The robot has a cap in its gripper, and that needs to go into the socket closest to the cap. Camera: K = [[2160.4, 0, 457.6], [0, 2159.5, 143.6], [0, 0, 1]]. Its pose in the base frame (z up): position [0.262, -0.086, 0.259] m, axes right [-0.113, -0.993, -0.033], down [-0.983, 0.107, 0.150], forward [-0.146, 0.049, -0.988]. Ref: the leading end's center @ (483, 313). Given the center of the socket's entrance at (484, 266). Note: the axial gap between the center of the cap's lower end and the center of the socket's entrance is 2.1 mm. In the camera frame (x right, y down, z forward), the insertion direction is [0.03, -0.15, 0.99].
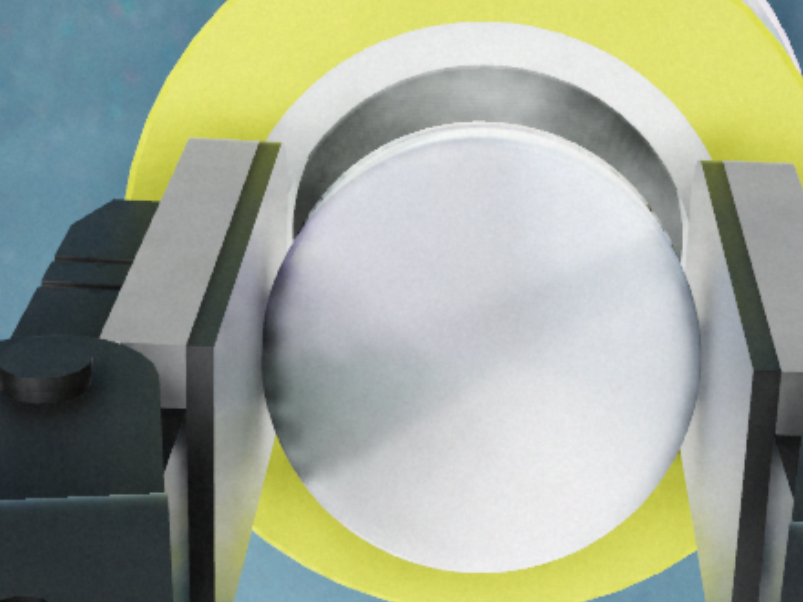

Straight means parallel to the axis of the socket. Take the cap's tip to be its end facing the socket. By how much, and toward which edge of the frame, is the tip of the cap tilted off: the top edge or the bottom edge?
4° toward the bottom edge
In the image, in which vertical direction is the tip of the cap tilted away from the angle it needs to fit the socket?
Down
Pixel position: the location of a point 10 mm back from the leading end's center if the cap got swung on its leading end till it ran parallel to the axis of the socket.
(480, 345)
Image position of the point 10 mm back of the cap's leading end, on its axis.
(481, 336)
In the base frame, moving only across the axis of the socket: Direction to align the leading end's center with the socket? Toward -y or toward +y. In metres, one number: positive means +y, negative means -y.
-0.0004
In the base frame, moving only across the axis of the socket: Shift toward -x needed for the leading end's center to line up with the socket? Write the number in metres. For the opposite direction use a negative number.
-0.0032
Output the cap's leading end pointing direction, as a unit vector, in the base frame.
[-0.07, 0.02, -1.00]
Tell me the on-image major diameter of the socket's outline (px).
417
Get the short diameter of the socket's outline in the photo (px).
396
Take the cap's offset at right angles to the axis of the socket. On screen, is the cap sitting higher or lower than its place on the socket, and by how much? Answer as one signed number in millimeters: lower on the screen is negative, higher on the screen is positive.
-3.2 mm
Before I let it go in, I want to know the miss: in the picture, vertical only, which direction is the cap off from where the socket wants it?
Down
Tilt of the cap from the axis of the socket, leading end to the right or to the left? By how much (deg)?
0°
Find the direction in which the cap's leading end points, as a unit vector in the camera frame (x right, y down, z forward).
[0.02, -0.08, 1.00]
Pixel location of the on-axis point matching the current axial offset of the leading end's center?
(483, 271)
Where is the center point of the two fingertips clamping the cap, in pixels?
(483, 309)
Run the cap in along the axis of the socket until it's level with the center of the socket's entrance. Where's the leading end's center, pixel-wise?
(484, 307)
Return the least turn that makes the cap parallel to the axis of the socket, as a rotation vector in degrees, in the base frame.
[-1, -4, 0]
